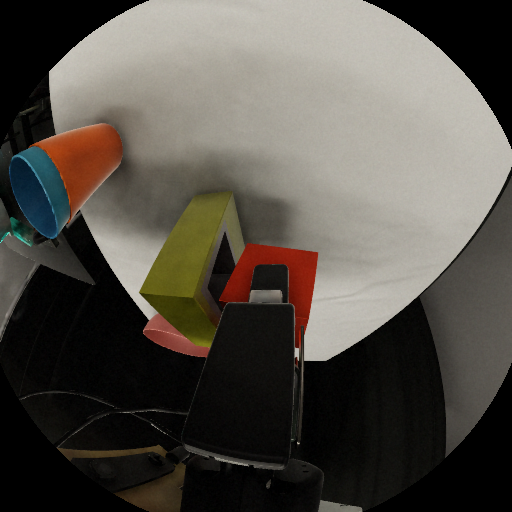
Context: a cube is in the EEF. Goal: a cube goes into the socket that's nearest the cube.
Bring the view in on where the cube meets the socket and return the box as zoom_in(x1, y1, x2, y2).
zoom_in(150, 200, 340, 390)
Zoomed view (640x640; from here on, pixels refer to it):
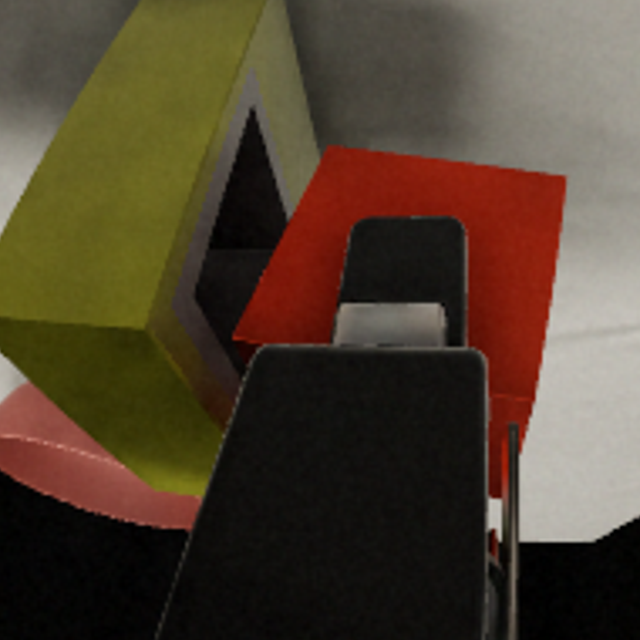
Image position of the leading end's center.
[307, 305]
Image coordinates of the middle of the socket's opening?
[257, 267]
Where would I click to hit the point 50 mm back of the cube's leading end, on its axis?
[521, 346]
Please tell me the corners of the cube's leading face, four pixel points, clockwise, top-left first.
[327, 143], [355, 285], [289, 451], [230, 337]
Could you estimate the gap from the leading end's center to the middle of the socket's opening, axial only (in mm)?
11.6 mm
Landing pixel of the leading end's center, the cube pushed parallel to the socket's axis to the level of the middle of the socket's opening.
[259, 304]
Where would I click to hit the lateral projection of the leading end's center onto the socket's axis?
[305, 267]
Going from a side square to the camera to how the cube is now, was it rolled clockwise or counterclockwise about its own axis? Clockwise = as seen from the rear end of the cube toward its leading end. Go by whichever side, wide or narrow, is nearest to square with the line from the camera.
Clockwise
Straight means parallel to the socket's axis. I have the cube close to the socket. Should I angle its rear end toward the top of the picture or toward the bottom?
Top
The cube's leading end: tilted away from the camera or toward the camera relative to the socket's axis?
Away
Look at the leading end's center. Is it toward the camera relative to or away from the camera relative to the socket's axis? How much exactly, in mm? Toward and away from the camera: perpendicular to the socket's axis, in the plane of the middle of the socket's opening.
Hard to tell from this view: probably between 3.0 mm toward and 8.0 mm away. A closer look or another angle would help.
